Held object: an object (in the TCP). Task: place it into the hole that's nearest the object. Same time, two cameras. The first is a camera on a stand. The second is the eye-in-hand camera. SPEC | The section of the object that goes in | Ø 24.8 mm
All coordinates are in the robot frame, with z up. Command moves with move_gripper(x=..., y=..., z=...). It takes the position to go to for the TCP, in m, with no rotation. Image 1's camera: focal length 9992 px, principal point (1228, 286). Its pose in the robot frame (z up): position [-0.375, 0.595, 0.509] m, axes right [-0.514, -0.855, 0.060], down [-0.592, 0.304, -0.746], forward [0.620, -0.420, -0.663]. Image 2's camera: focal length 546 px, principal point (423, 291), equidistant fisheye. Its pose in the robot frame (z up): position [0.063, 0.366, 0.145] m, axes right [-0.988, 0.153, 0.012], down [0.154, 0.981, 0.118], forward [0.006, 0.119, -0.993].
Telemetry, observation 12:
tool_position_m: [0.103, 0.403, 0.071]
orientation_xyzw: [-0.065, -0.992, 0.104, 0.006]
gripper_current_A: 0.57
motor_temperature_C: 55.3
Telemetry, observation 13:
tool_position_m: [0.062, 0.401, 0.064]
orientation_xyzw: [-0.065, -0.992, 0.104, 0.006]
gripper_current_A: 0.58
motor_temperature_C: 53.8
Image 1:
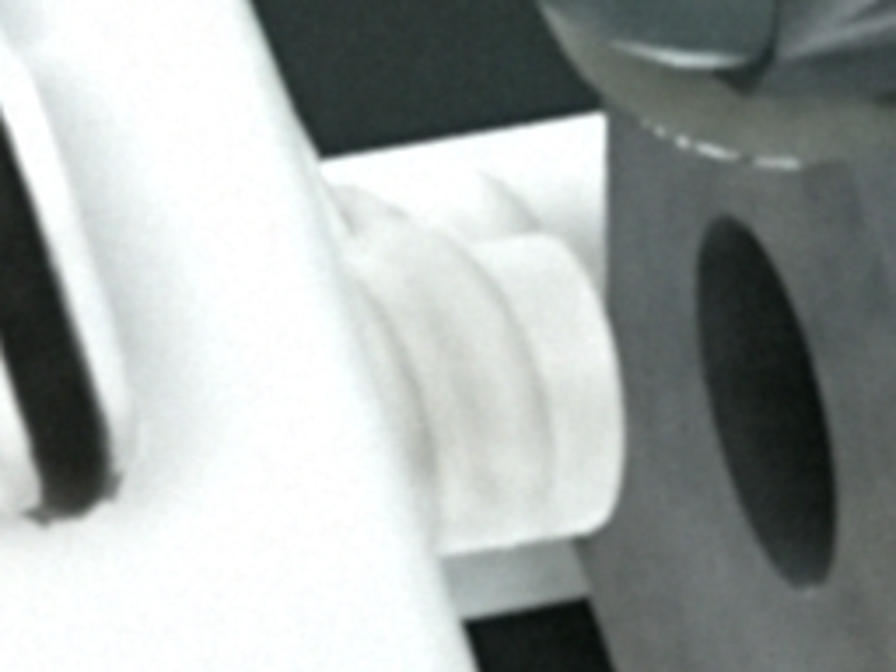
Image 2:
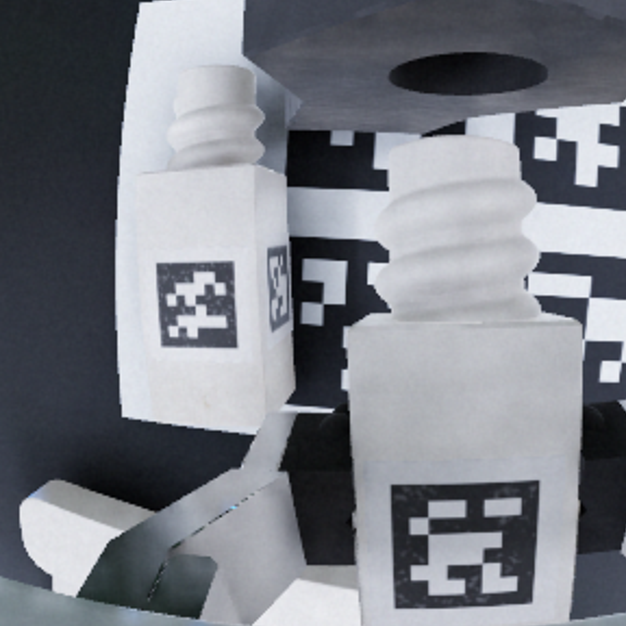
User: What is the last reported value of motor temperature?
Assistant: 53.8 C

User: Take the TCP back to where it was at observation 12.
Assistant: move_gripper(x=0.103, y=0.403, z=0.071)
